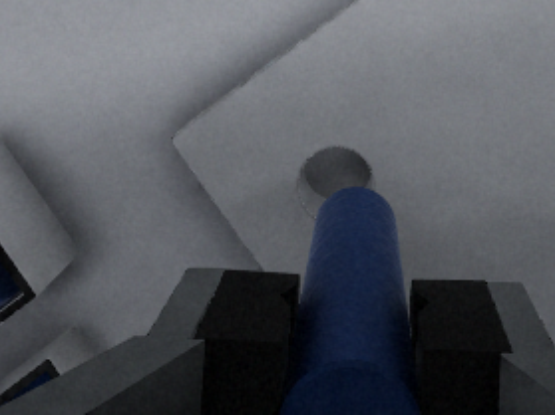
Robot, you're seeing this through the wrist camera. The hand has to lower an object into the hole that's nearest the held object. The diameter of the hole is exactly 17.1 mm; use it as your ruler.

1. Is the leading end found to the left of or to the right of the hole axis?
Right
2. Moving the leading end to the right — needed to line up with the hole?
No
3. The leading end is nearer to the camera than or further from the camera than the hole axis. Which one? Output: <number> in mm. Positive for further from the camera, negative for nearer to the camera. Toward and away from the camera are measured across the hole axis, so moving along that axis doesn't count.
-1.7
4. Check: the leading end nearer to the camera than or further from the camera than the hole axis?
Nearer
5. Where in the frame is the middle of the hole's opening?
[335, 186]
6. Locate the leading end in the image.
[355, 227]
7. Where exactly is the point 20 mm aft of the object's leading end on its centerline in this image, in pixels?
[353, 285]
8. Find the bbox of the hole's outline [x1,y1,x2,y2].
[297, 147, 374, 225]
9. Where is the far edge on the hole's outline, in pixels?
[333, 225]
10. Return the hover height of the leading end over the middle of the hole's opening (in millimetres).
24.8
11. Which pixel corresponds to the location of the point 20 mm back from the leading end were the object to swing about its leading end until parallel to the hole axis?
[354, 285]
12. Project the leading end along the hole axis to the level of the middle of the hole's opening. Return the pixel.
[356, 179]
